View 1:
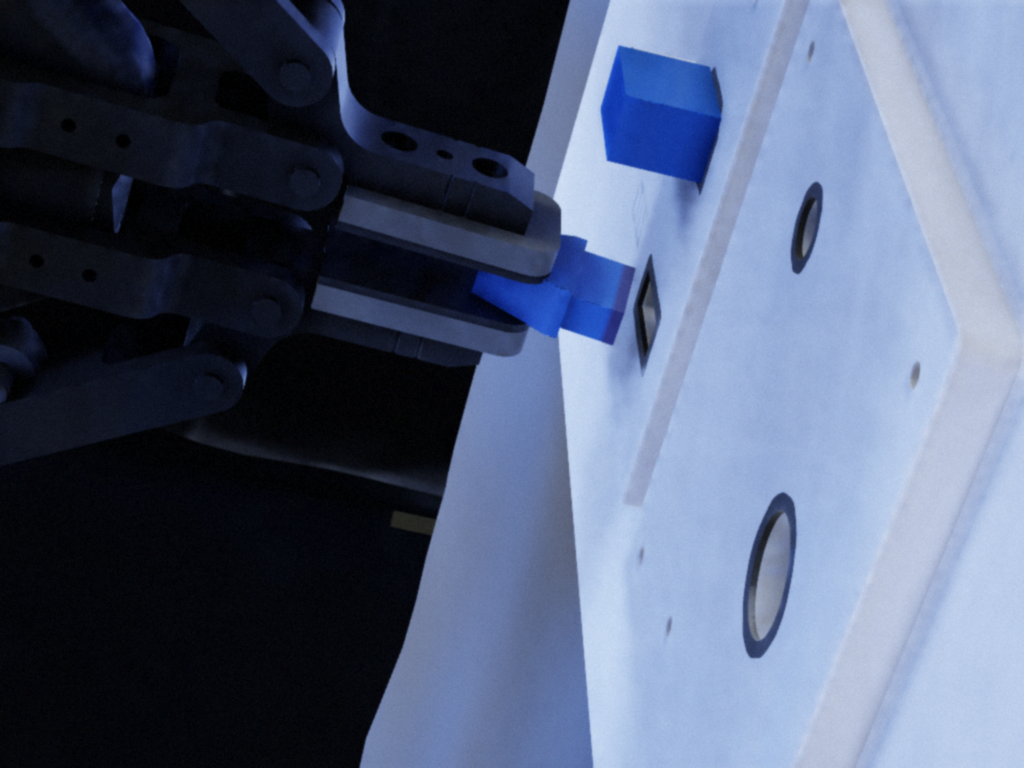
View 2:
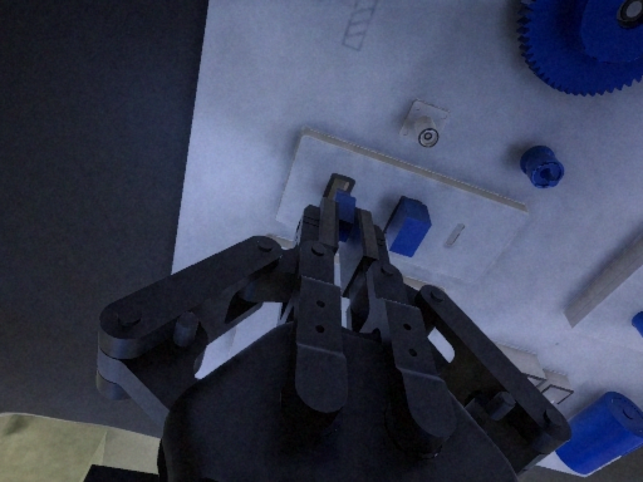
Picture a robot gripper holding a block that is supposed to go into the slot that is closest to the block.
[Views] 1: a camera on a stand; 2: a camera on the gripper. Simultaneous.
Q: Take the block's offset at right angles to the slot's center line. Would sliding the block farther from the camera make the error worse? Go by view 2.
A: Yes
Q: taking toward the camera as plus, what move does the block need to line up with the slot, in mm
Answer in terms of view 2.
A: +2.8 mm
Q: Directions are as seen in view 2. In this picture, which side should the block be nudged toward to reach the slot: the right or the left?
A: It should be nudged toward the left.
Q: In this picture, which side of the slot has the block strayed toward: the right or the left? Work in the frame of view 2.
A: It has strayed toward the right.
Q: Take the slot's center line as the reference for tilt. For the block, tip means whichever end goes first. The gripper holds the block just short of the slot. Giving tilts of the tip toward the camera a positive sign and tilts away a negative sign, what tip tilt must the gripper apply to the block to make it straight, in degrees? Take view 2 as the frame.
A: +10°
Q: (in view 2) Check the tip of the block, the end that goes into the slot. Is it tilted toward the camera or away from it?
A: Away from it
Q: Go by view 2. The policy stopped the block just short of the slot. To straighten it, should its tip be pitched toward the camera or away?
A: Its tip should be pitched toward the camera.
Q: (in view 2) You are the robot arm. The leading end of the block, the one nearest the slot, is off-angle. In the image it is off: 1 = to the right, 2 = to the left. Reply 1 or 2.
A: 2
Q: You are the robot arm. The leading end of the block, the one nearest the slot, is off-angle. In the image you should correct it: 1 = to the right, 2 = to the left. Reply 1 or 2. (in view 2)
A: 1
